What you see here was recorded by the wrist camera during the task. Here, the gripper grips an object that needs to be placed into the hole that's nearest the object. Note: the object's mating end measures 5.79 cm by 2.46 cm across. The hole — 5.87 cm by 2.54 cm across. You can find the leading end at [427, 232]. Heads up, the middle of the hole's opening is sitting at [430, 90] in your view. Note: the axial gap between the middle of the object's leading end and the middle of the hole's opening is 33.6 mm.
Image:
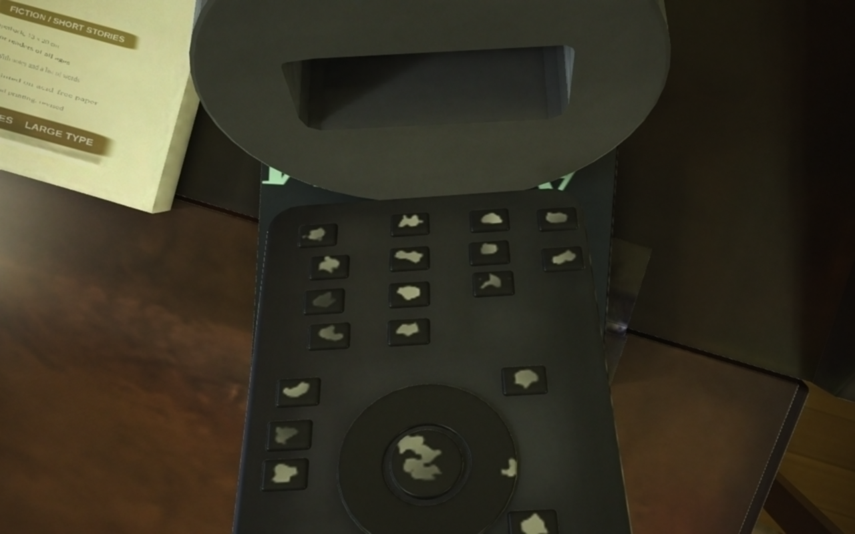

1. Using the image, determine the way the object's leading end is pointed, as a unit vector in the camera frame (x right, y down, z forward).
[-0.01, -0.80, 0.60]
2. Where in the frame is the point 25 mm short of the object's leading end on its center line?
[429, 341]
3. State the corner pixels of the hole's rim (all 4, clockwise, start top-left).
[278, 60], [575, 44], [567, 118], [303, 131]
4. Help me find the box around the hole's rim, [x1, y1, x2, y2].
[278, 44, 575, 131]
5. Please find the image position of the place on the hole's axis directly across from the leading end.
[432, 233]
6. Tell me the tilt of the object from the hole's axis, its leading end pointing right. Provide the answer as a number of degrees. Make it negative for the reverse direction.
0
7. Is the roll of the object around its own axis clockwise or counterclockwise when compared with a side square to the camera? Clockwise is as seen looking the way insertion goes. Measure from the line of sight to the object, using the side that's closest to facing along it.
Counterclockwise
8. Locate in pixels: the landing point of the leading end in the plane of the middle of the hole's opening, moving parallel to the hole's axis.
[426, 90]
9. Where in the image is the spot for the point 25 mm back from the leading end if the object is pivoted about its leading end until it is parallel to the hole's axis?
[429, 354]
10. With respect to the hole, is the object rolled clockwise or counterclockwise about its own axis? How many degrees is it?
Counterclockwise, 1°
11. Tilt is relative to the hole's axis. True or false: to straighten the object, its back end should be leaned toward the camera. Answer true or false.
false
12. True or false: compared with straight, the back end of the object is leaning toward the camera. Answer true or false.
true
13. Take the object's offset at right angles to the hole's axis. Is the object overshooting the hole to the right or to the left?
left
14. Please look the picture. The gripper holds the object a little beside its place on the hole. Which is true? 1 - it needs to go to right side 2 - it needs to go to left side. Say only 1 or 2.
1
